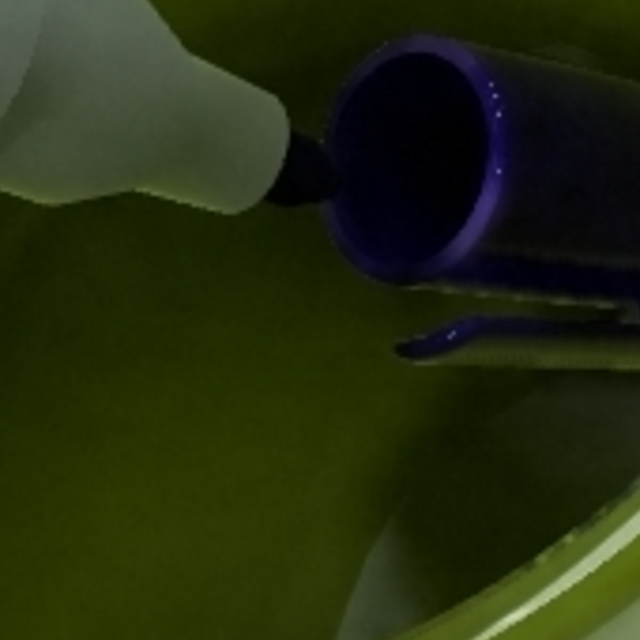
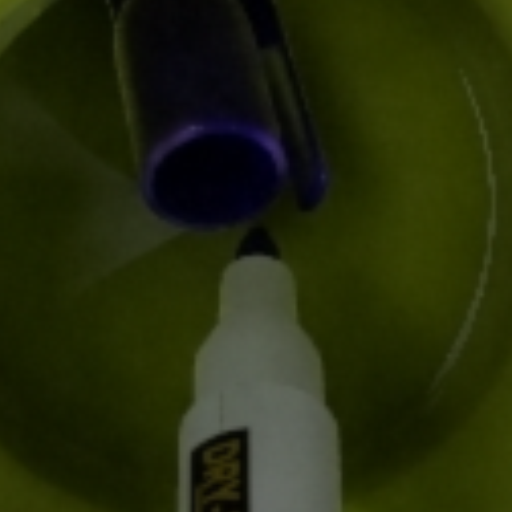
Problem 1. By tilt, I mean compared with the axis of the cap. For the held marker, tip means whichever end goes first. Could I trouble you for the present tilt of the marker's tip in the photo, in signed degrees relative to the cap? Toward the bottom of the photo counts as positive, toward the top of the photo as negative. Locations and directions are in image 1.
+9°
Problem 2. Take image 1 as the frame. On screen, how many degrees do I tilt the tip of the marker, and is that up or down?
9°, up
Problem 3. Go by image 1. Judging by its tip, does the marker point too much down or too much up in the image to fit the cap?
down
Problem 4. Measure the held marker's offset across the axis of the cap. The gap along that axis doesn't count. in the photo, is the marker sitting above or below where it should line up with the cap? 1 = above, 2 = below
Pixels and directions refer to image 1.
2
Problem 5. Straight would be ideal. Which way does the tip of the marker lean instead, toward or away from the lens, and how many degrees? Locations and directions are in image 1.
Toward the lens, 4°
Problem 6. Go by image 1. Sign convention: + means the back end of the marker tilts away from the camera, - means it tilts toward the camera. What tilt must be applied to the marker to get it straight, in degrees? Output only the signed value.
-4
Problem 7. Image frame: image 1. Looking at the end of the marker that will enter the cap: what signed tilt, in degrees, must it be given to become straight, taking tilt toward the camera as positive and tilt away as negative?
-4°
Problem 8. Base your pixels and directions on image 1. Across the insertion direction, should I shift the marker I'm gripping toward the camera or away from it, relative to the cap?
I should shift it away from the camera.
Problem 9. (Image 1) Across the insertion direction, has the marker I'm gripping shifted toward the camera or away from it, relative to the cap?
It has shifted toward the camera.
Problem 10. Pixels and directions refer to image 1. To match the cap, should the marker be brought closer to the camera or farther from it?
Farther
